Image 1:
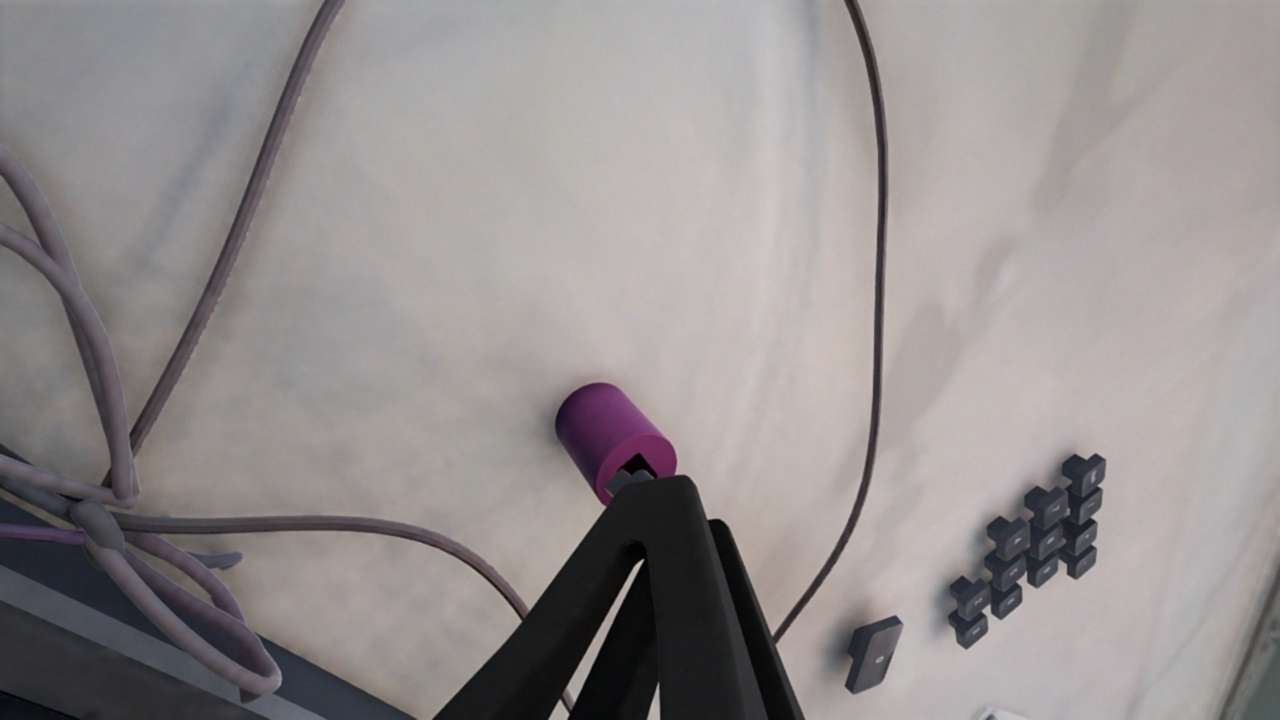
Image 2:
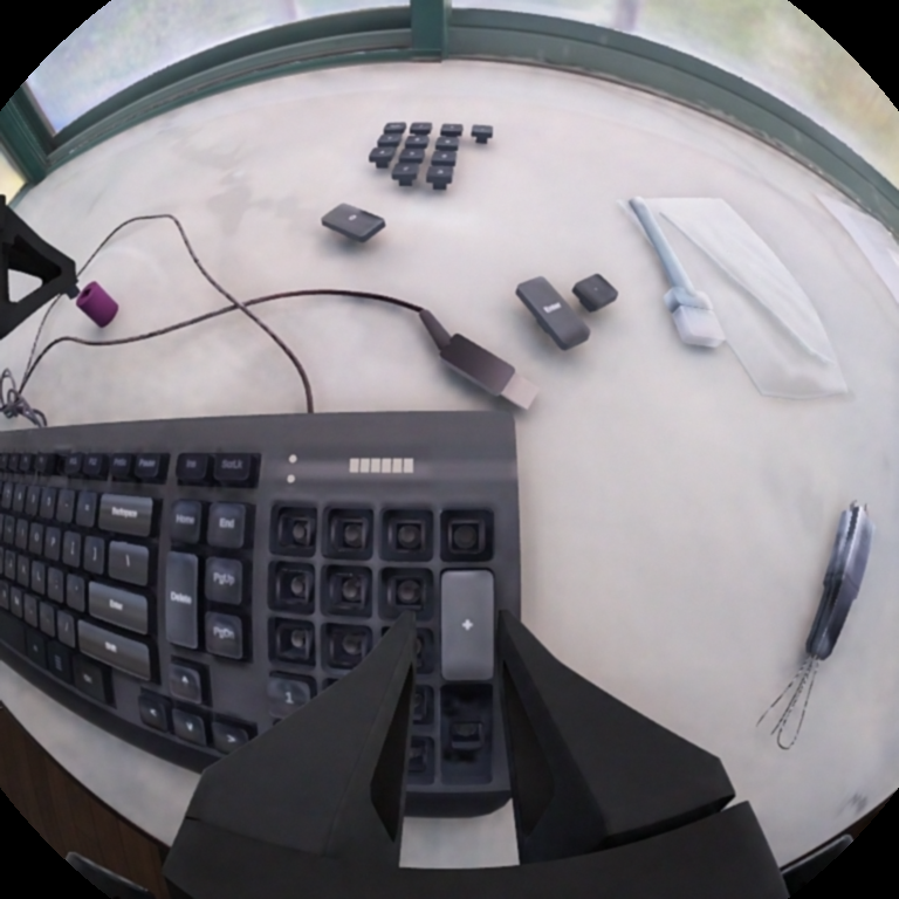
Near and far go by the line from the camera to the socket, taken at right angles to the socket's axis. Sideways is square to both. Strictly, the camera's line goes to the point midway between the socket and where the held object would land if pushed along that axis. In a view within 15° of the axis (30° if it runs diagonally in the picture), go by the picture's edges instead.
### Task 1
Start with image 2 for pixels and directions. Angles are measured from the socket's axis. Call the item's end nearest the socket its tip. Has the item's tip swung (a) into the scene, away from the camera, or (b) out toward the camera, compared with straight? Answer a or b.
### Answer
b
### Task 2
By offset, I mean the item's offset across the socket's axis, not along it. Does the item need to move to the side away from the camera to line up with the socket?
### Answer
No
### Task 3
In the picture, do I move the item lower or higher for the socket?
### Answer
Move it higher in the picture.
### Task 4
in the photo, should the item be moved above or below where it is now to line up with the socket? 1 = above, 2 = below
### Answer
1
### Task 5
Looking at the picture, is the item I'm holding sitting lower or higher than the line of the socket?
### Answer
lower
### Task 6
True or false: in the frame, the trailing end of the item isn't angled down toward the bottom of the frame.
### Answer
True
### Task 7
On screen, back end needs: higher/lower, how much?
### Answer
Lower, 7°
